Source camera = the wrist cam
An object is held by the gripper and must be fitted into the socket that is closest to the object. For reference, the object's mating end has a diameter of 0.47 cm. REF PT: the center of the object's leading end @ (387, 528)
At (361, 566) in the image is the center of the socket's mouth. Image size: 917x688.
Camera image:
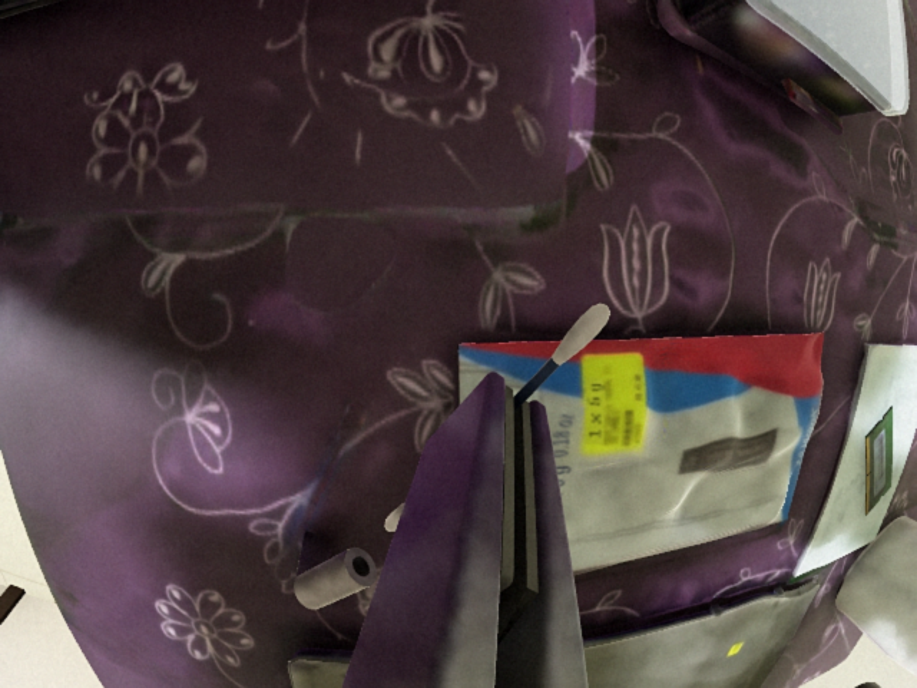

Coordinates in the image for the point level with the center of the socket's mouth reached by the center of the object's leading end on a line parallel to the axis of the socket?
(352, 547)
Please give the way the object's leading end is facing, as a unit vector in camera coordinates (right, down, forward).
[-0.58, 0.70, 0.41]
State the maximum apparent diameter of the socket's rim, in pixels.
22 px
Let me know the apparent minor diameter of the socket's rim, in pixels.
15 px
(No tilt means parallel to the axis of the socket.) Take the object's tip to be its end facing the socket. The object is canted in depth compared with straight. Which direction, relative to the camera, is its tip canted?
Away from the camera
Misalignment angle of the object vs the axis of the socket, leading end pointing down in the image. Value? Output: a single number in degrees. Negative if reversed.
9
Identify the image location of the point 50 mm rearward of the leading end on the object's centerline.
(507, 411)
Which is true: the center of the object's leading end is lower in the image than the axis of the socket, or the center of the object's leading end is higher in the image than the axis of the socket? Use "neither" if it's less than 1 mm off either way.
higher
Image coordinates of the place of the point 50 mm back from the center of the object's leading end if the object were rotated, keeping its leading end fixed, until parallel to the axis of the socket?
(542, 433)
